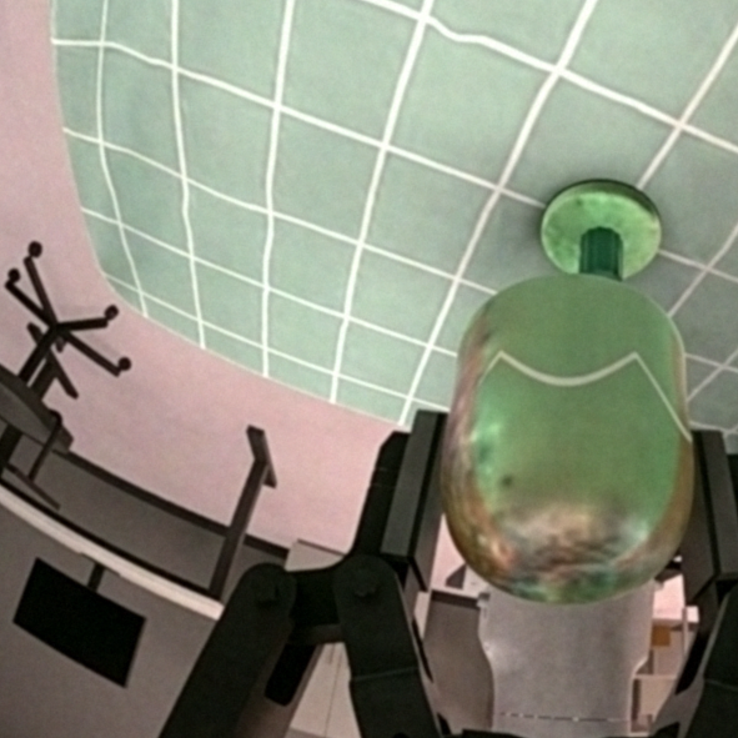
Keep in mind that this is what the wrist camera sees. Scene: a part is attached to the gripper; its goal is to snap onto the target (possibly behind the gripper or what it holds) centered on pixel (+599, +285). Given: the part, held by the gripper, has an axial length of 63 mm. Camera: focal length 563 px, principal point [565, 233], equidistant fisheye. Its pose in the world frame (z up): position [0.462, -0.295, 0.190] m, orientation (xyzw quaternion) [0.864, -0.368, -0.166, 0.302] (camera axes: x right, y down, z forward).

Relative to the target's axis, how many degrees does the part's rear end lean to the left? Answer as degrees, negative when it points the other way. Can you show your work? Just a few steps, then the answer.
Leading end at [570, 368]
50 mm back along its center line: [566, 526]
If it were straight, that would be at [557, 549]
The difference has a component of 8.9 px to the right
At about 4.82 px/mm, that's 8.9 / 4.82 = 1.8 mm
Its rear end leans asin(1.8 / 50) = 2° that way, so its leading end points to the left
Answer: -2
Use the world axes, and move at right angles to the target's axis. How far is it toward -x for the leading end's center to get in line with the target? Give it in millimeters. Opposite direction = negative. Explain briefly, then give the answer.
Move to the right ≈ 6.8 mm, along [0.67, -0.74, 0.00]
Move away from the viewer ≈ -4.3 mm, along [-0.74, -0.67, 0.00]
x: 6.8 × 0.67 + -4.3 × -0.74 = 7.7 mm
Answer: -7.7
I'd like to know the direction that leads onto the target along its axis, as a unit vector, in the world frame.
[0.00, 0.00, -1.00]
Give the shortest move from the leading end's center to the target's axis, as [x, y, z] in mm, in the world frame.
[7.8, -2.2, 0.0]
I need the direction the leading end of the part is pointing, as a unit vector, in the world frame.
[-0.20, -0.13, -0.97]
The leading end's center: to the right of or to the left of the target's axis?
Left
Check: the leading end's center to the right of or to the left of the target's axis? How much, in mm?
Left, 6.8 mm
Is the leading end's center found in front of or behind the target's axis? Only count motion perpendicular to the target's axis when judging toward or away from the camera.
Behind
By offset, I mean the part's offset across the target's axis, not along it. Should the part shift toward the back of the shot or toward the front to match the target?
Toward the front
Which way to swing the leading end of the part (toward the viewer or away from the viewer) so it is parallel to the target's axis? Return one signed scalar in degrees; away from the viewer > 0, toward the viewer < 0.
-13
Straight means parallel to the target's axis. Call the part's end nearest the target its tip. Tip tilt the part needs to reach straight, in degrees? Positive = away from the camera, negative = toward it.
-13°
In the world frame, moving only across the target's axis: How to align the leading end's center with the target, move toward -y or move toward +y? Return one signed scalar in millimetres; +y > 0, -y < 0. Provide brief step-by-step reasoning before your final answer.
Move to the right ≈ 6.8 mm, along [0.67, -0.74, 0.00]
Move away from the viewer ≈ -4.3 mm, along [-0.74, -0.67, 0.00]
y: 6.8 × -0.74 + -4.3 × -0.67 = -2.2 mm
Answer: -2.2
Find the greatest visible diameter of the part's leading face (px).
227 px
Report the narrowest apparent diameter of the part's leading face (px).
172 px
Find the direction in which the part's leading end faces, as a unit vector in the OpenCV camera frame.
[0.02, -0.45, 0.89]
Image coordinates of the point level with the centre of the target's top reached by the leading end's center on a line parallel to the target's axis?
[575, 294]
